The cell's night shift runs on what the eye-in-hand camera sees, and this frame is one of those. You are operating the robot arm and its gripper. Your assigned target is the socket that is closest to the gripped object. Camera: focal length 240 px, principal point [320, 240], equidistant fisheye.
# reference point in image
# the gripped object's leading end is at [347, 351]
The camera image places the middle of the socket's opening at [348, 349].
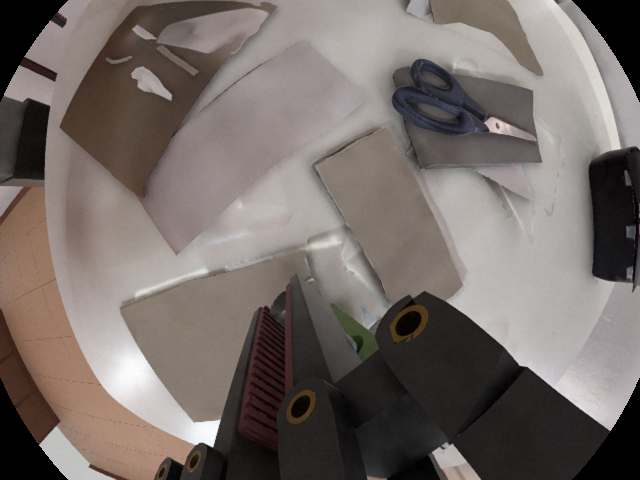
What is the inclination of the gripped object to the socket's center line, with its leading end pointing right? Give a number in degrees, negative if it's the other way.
8.2
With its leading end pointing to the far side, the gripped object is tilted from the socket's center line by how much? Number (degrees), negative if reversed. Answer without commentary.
14.6
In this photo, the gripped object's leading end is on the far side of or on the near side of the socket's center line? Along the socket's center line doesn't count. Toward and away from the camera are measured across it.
near side
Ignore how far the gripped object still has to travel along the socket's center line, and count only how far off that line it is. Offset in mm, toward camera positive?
4.6 mm
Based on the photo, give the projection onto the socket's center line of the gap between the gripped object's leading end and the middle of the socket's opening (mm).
2.2 mm
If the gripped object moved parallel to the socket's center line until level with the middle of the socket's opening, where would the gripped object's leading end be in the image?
[349, 353]
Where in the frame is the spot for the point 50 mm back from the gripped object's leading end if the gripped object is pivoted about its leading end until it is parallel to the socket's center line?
[290, 288]
